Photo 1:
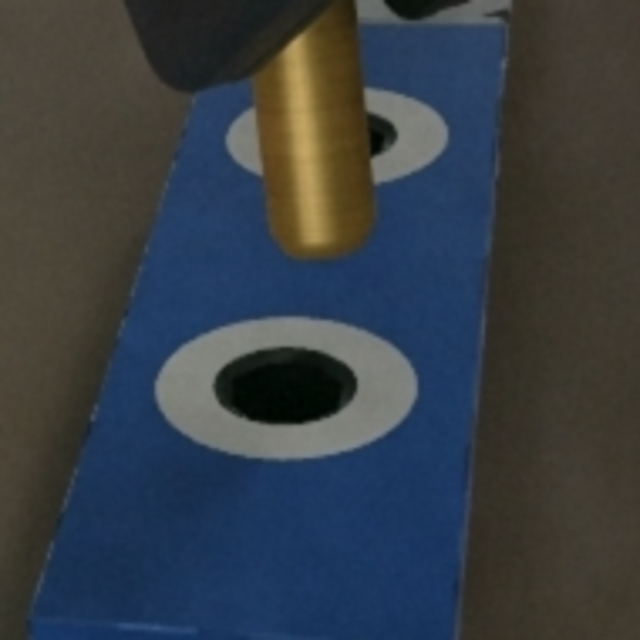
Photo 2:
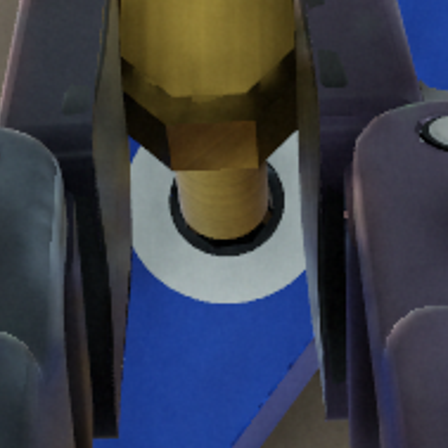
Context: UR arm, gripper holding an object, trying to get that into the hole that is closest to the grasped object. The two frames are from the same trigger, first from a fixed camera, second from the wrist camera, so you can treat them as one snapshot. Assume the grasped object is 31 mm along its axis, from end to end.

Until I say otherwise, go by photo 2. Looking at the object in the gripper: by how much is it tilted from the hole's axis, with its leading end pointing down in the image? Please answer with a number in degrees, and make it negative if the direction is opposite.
+12
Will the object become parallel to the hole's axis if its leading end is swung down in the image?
no
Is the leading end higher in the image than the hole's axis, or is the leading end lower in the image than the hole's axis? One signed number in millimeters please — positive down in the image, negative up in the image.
+5
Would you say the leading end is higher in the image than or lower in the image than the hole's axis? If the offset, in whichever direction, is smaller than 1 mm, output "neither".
lower
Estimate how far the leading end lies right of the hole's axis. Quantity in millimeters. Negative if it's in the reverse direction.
0
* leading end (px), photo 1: (325, 247)
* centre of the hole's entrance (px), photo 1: (284, 385)
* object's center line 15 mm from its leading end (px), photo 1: (304, 54)
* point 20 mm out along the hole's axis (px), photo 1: (284, 166)
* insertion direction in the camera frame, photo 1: [0.11, 0.79, 0.60]
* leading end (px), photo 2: (225, 209)
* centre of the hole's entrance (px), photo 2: (226, 200)
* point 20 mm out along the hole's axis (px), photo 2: (216, 140)
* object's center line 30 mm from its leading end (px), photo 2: (207, 27)
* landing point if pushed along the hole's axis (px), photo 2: (231, 249)
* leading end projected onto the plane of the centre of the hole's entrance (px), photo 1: (322, 413)
